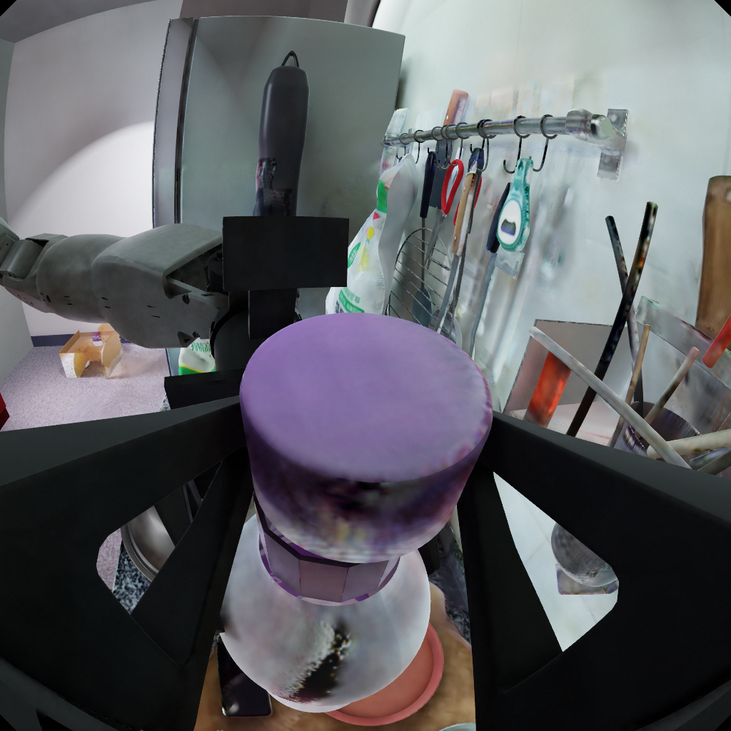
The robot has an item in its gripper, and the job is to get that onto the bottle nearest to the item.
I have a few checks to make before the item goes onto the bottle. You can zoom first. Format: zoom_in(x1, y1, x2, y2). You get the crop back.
zoom_in(210, 330, 520, 640)
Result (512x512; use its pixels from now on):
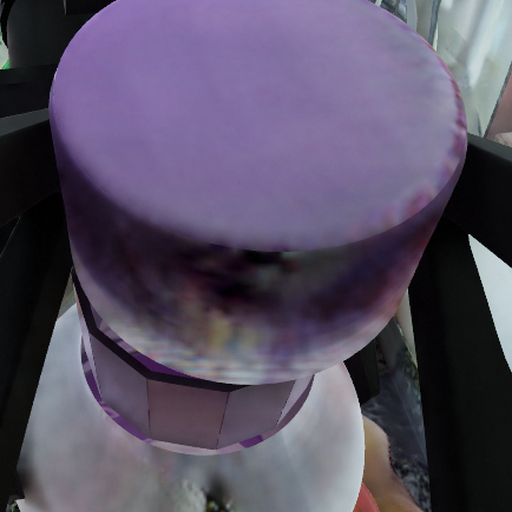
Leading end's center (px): x=244, y=222
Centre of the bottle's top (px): x=209, y=270
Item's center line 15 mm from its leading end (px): x=254, y=151
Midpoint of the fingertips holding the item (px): x=248, y=154
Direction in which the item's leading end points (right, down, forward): [-0.09, 0.79, 0.61]
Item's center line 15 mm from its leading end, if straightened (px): x=257, y=142
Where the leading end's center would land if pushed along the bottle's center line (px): x=235, y=274
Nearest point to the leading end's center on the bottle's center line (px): x=215, y=218
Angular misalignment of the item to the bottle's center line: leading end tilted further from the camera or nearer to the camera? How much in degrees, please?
7° further
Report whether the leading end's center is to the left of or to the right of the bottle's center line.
Right
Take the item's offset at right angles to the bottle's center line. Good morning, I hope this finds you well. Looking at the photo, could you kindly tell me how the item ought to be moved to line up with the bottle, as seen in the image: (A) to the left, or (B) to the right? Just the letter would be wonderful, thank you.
A
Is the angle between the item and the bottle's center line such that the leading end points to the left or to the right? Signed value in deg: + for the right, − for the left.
1
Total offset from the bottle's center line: 4 mm
